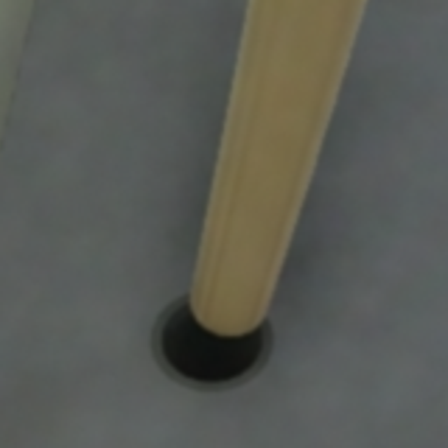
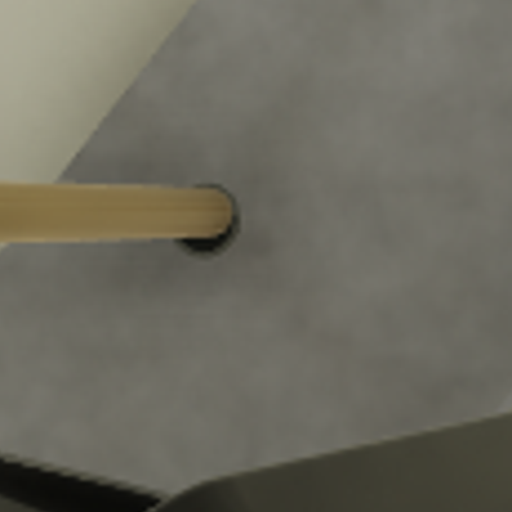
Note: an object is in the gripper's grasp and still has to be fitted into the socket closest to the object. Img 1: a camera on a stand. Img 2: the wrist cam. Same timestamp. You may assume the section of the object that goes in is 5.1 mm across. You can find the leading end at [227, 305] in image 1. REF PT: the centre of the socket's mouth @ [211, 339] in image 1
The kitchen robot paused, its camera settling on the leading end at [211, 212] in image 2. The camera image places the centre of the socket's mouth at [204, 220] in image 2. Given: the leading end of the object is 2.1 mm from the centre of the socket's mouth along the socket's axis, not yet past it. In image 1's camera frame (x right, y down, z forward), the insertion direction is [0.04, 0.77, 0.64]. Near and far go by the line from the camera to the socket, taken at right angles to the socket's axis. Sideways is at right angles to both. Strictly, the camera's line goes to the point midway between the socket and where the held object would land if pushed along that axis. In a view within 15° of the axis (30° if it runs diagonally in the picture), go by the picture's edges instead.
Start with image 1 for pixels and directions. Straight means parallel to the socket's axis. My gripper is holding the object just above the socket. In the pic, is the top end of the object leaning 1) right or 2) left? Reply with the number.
1
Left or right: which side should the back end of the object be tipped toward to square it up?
Left
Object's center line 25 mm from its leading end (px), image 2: [126, 212]
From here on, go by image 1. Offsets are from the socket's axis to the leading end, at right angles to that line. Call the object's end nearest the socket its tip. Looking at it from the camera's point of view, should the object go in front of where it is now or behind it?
front
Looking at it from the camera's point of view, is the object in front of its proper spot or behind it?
behind
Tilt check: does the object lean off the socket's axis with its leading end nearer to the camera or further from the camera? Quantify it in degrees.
8° further
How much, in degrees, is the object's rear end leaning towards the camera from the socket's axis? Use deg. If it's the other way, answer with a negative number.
8
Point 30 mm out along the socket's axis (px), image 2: [98, 164]
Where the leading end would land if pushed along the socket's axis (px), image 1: [227, 323]
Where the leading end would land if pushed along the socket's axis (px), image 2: [218, 216]
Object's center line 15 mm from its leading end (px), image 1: [258, 189]
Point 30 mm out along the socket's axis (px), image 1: [207, 10]
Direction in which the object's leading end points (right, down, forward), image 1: [-0.07, 0.66, 0.74]
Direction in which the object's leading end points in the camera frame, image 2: [0.37, 0.15, 0.92]
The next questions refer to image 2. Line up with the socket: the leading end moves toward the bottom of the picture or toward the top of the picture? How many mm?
1.1 mm down
